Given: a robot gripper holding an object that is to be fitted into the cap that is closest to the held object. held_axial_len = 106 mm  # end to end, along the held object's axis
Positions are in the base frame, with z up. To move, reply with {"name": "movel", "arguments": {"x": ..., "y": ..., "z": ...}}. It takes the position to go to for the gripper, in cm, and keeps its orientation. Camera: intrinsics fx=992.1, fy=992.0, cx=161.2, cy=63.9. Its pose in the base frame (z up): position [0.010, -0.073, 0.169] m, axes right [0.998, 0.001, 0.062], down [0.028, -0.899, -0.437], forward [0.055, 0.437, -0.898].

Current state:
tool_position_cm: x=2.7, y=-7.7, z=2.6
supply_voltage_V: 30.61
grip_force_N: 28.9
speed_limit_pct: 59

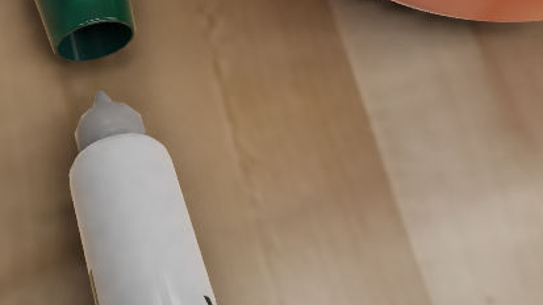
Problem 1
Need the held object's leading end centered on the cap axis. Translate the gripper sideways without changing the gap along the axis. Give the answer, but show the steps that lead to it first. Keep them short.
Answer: Now at x=2.7, y=-7.7, z=2.6
Move by x=0.1, y=0.0, z=0.1
x: 2.7 + 0.1 = 2.8
y: -7.7 + 0.0 = -7.7
z: 2.6 + 0.1 = 2.7
Answer: {"name": "movel", "arguments": {"x": 2.8, "y": -7.7, "z": 2.7}}
